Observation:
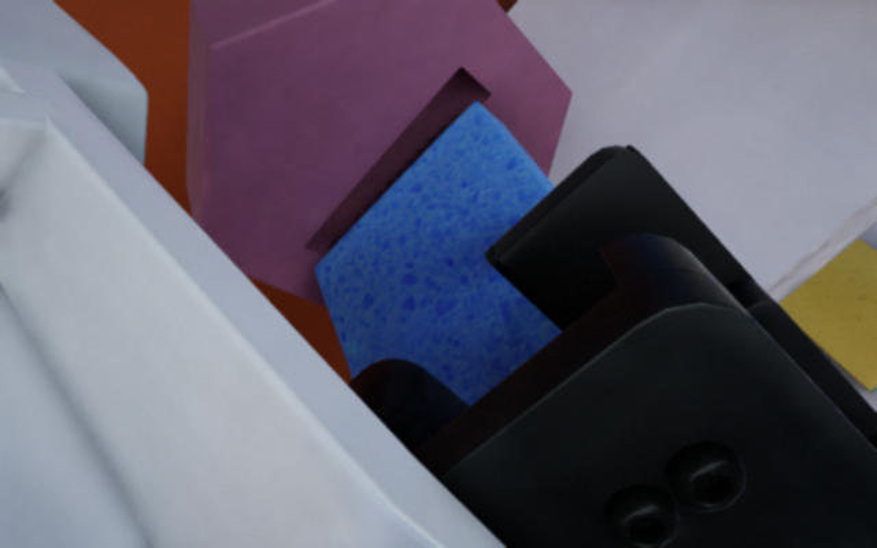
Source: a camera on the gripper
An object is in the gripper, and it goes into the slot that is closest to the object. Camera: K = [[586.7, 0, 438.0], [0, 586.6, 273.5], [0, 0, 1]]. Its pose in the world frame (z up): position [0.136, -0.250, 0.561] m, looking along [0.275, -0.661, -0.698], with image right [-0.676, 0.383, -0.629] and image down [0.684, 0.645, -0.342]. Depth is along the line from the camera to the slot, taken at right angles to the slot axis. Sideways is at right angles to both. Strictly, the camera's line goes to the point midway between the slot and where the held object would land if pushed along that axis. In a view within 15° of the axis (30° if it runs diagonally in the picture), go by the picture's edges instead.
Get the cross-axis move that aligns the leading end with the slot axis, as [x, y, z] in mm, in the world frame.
[-3.4, 0.0, 3.9]
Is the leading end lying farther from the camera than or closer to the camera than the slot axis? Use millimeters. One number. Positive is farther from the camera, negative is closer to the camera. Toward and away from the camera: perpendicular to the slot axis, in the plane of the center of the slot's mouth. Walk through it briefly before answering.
Leading end at [402, 197], slot at [394, 172]
Gap along the axis ≈ 6.6 mm
Pushed straight in, it lands at [395, 185]
Its miss has a component of 11.9 px farther from the camera
Scale that way ≈ 2.45 px/mm
Offset = 11.9 / 2.45 = 4.9 mm
Answer: 4.9
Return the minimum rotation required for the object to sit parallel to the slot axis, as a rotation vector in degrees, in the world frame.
[1, 0, 3]
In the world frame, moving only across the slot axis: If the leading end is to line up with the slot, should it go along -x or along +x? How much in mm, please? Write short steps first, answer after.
Move right ≈ 1.9 mm, along [-0.94, 0.00, -0.34]
Move farther from the camera ≈ -4.8 mm, along [0.34, 0.00, -0.94]
x: 1.9 × -0.94 + -4.8 × 0.34 = -3.4 mm
Answer: -x, 3.4 mm
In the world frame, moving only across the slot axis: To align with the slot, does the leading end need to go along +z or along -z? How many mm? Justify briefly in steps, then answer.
Move right ≈ 1.9 mm, along [-0.94, 0.00, -0.34]
Move farther from the camera ≈ -4.8 mm, along [0.34, 0.00, -0.94]
z: 1.9 × -0.34 + -4.8 × -0.94 = 3.9 mm
Answer: +z, 3.9 mm
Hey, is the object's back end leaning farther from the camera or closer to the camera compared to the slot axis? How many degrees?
Farther, 2 degrees
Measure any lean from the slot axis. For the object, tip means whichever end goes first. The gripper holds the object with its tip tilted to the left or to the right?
The tip is tilted to the right.
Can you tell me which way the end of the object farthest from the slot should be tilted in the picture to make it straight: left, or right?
Right
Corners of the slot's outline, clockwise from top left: [461, 64], [491, 94], [338, 262], [302, 245]
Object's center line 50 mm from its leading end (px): [461, 311]
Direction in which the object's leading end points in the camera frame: [-0.36, -0.69, 0.63]
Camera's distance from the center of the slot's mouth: 19.1 cm
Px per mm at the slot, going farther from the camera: 2.5
